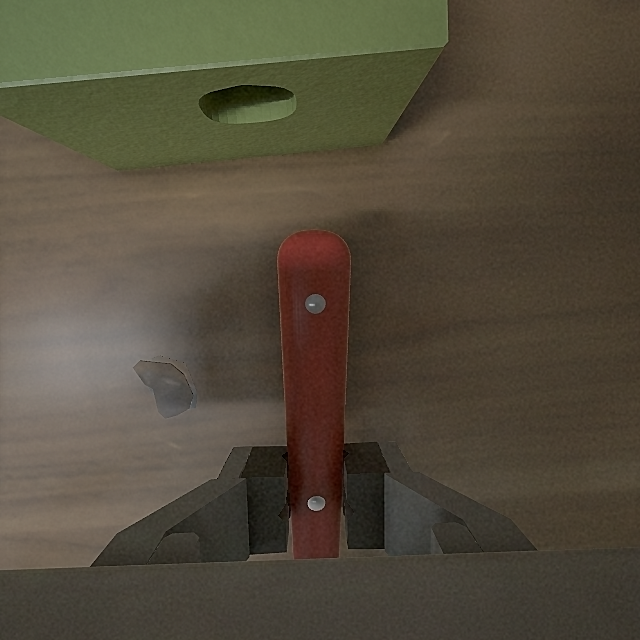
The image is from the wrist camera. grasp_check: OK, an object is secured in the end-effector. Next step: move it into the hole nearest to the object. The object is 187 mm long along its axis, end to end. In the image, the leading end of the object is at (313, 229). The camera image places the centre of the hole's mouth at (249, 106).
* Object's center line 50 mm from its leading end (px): (315, 433)
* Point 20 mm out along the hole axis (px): (262, 206)
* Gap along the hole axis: 26.2 mm
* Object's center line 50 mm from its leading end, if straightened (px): (334, 433)
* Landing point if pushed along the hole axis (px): (300, 100)
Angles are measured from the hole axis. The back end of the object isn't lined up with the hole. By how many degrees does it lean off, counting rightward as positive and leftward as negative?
-6°
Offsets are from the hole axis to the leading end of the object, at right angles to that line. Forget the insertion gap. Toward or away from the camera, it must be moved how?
Away from the camera
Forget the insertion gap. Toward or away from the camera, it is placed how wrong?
Too much toward the camera
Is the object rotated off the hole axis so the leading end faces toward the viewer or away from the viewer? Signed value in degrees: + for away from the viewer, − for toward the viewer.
-1
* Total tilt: 6°
